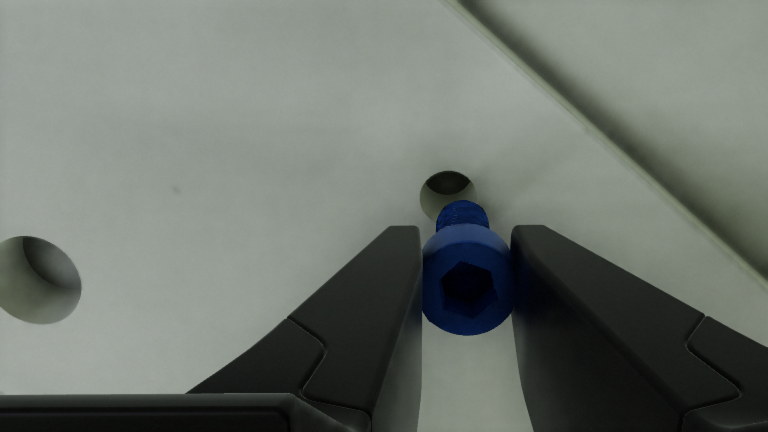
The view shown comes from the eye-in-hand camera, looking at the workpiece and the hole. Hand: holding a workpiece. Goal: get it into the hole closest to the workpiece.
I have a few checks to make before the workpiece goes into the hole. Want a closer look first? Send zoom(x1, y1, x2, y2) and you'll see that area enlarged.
zoom(370, 130, 590, 350)
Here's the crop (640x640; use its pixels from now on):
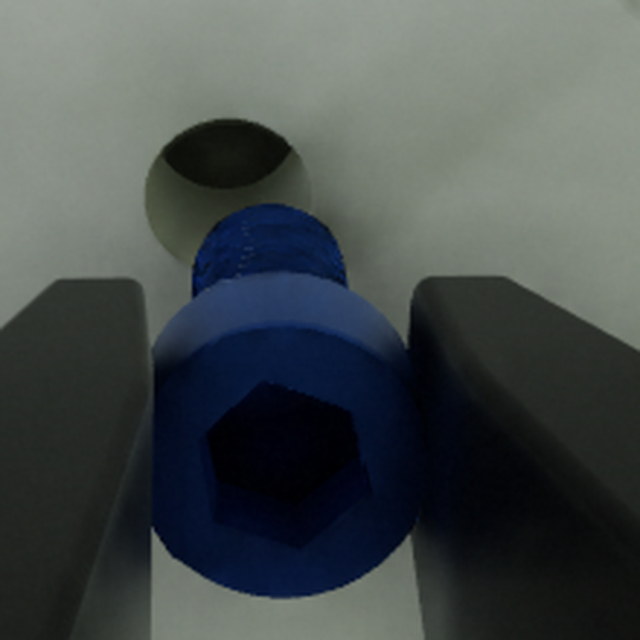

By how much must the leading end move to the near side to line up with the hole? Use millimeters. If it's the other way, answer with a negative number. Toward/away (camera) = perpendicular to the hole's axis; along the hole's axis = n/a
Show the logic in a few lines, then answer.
Leading end at (268, 272), hole at (227, 198)
Gap along the axis ≈ 2.8 mm
Pushed straight in, it lands at (267, 254)
Its miss has a component of 58.4 px to the far side
Scale that way ≈ 16.86 px/mm
Offset = 58.4 / 16.86 = 3.5 mm
Answer: 3.5

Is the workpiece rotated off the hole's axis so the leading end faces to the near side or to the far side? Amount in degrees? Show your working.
If it were straight, the workpiece would be seen about 22° from end-on
It's seen about 17° from end-on
Its tail end leans 22 - 17 = 5° to the near side, so its leading end points to the far side
Answer: 5 deg to the far side

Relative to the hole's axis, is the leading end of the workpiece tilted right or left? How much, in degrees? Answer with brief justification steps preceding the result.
Leading end at (268, 272)
20 mm back along its center line: (277, 399)
If it were straight, that would be at (280, 431)
The difference has a component of 1.3 px left
At about 21.55 px/mm, that's 1.3 / 21.55 = 0.1 mm
Its tail end leans asin(0.1 / 20) = 0° that way
Answer: 0 deg
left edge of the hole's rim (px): (146, 203)
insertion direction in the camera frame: [0.06, -0.36, 0.93]
